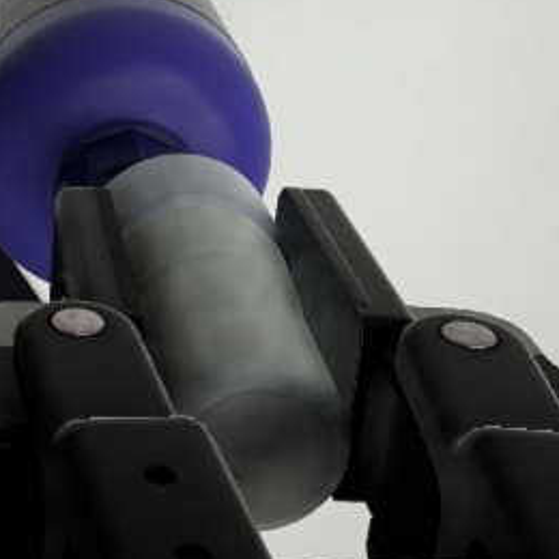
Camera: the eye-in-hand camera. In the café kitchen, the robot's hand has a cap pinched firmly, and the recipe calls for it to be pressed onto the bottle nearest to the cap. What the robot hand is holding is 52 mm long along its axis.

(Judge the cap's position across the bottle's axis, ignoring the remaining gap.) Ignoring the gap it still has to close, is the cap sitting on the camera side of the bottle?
Yes

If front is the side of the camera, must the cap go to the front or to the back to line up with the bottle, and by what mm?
To the back, 3.4 mm.

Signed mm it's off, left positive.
-4.4 mm

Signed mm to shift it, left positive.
4.4 mm

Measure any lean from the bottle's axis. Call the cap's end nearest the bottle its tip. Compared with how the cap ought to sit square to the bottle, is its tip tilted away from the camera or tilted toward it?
Away from the camera

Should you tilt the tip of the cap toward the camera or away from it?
toward
